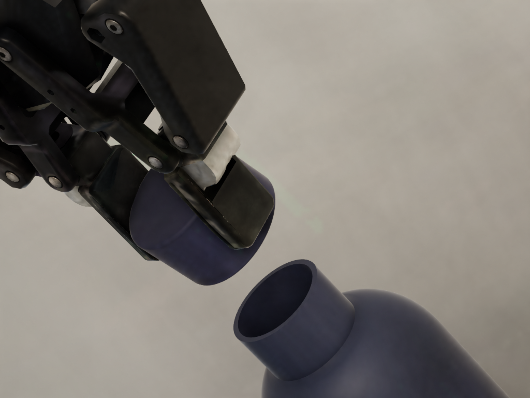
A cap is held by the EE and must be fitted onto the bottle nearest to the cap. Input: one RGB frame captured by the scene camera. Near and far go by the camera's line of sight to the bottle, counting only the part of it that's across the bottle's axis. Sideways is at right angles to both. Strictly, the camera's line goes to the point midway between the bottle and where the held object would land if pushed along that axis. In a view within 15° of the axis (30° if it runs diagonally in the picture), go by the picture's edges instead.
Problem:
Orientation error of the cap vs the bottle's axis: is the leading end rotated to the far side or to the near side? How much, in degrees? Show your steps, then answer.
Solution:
Leading end at [231, 230]
20 mm back along its center line: [188, 201]
If it were straight, that would be at [192, 190]
The difference has a component of 3.2 px to the near side
At about 1.2 px/mm, that's 3.2 / 1.2 = 2.7 mm
Its back end leans asin(2.7 / 20) = 8° that way, so its leading end points to the far side
Answer: 8° to the far side
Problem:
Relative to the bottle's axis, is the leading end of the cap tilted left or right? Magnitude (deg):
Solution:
10° right
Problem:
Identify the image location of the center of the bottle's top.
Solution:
[274, 300]
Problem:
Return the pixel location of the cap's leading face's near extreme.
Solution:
[257, 254]
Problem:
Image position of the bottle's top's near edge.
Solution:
[292, 318]
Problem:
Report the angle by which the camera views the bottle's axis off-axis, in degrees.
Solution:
63
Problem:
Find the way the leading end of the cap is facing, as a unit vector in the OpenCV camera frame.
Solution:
[0.70, 0.48, 0.53]
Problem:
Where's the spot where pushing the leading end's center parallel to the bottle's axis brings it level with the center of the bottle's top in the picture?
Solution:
[287, 288]
